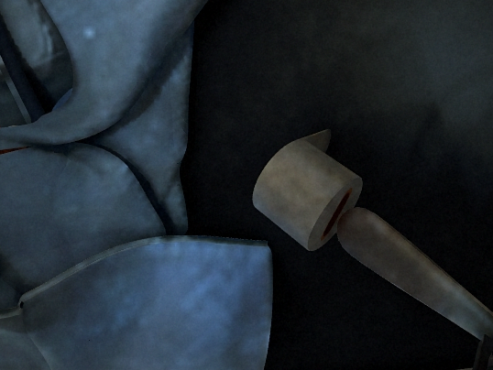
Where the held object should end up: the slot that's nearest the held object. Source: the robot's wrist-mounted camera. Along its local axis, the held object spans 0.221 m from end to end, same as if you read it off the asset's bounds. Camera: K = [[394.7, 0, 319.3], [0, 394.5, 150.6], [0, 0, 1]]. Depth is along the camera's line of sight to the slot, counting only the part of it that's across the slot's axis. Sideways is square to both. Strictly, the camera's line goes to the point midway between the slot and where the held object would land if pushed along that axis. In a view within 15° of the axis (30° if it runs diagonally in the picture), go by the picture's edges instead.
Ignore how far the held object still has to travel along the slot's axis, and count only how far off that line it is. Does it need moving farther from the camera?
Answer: No.

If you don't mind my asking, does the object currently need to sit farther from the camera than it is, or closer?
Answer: closer
